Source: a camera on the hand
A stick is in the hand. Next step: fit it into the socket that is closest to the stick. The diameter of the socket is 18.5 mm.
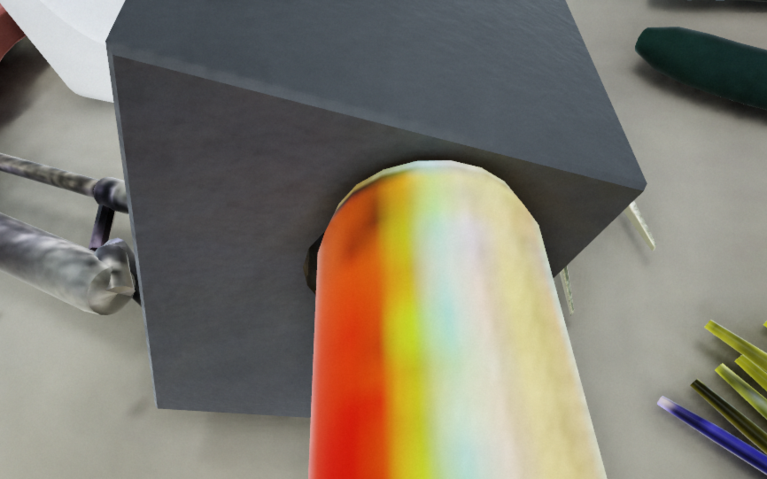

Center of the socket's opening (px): (404, 273)
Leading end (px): (426, 230)
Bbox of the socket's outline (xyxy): [303, 206, 502, 321]
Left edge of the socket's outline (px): (305, 281)
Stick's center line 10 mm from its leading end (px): (438, 341)
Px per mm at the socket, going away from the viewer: 6.1
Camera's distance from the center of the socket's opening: 4.7 cm
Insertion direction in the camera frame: [-0.06, -0.83, 0.55]
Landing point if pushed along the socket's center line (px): (425, 221)

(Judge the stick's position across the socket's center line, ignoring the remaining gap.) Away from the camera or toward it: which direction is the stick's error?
Toward the camera.

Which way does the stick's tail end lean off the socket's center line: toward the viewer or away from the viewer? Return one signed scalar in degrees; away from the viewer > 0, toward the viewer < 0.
0
